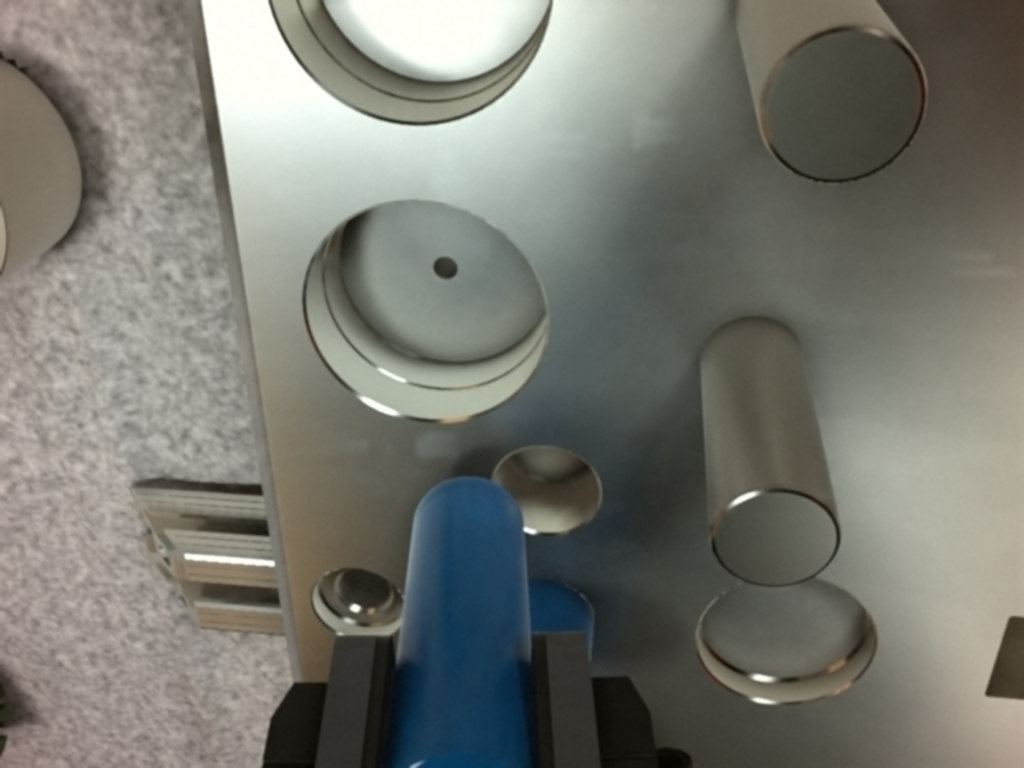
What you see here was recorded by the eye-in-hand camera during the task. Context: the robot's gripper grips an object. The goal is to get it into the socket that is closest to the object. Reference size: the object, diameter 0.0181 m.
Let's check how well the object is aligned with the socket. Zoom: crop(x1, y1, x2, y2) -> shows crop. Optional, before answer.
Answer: crop(260, 258, 770, 768)
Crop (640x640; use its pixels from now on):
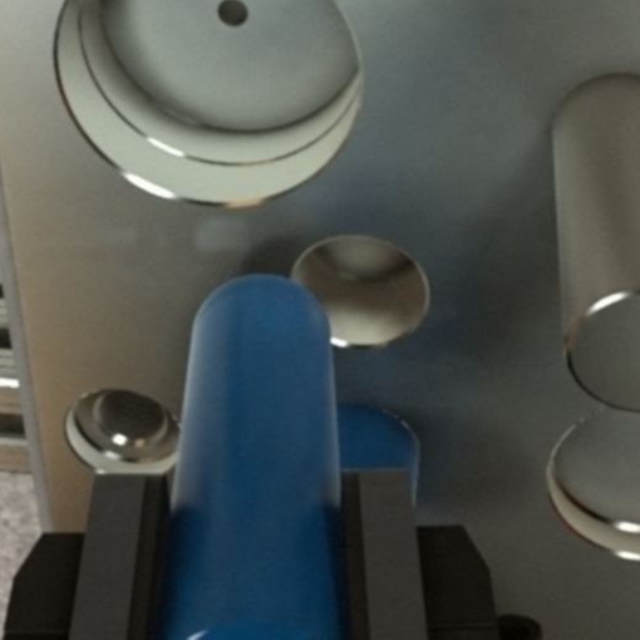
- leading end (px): [262, 332]
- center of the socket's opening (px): [358, 293]
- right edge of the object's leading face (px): [329, 342]
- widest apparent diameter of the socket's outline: 134 px
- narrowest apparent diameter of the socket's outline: 106 px
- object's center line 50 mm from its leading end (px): [254, 595]
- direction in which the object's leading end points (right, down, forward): [-0.02, -0.39, 0.92]
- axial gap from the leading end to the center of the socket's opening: 10 mm
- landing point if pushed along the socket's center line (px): [274, 285]
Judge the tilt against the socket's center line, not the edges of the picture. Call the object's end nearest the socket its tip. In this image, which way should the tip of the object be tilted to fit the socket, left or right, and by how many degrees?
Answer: Right, 7 degrees
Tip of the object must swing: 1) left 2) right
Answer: 2
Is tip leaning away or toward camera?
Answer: away
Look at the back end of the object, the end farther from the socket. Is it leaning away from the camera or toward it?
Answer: Toward it
